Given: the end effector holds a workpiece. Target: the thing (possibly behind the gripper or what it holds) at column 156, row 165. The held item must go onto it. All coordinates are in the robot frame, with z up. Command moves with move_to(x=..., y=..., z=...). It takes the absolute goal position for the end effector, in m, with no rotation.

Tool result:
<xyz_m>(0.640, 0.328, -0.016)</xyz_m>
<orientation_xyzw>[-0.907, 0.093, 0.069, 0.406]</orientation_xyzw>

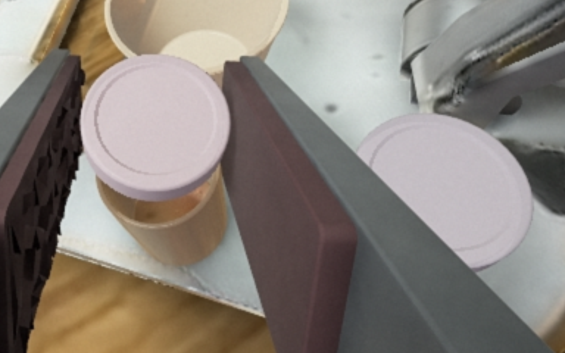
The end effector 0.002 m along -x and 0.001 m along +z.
move_to(x=0.638, y=0.328, z=-0.015)

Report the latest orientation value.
[-0.907, 0.093, 0.069, 0.406]
